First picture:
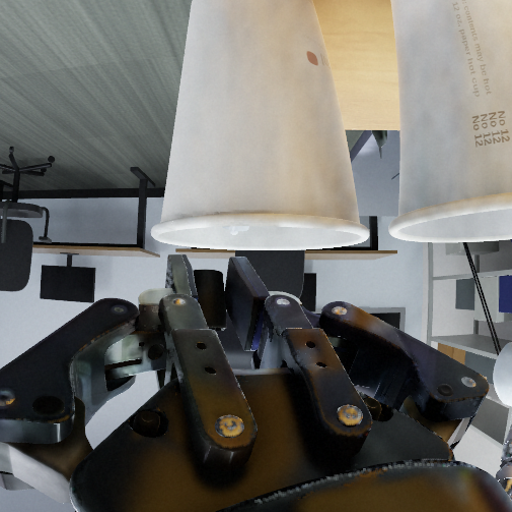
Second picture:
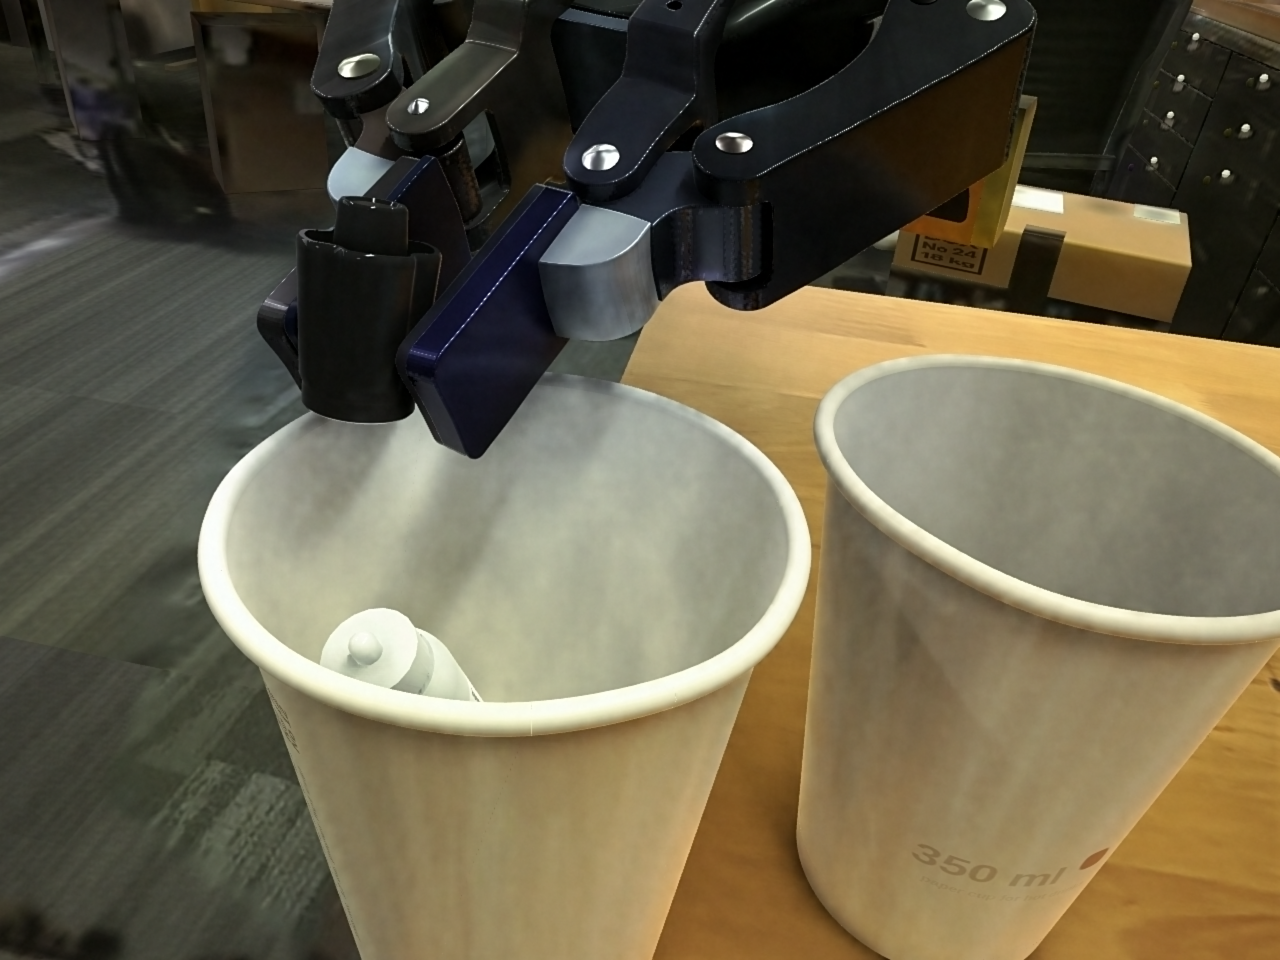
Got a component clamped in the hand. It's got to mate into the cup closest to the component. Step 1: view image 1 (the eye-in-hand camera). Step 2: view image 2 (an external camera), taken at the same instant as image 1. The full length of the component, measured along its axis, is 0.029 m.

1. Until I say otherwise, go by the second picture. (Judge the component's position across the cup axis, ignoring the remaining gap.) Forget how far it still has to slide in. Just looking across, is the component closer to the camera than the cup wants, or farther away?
farther away
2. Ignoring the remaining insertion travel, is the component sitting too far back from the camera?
Yes.
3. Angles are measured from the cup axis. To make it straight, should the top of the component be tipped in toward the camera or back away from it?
It should be tipped 9 degrees in toward the camera.
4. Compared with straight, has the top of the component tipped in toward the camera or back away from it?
It has tipped 9 degrees back away from the camera.
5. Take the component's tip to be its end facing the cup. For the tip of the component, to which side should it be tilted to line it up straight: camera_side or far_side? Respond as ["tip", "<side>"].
["tip", "far_side"]
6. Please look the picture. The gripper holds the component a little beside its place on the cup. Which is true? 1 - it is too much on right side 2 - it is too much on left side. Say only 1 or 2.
2
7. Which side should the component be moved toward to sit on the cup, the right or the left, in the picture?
right
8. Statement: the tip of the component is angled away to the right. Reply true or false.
false
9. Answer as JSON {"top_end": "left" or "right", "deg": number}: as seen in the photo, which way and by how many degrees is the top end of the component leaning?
{"top_end": "right", "deg": 8}
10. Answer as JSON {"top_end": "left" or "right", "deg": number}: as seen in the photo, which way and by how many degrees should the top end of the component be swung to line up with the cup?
{"top_end": "left", "deg": 8}
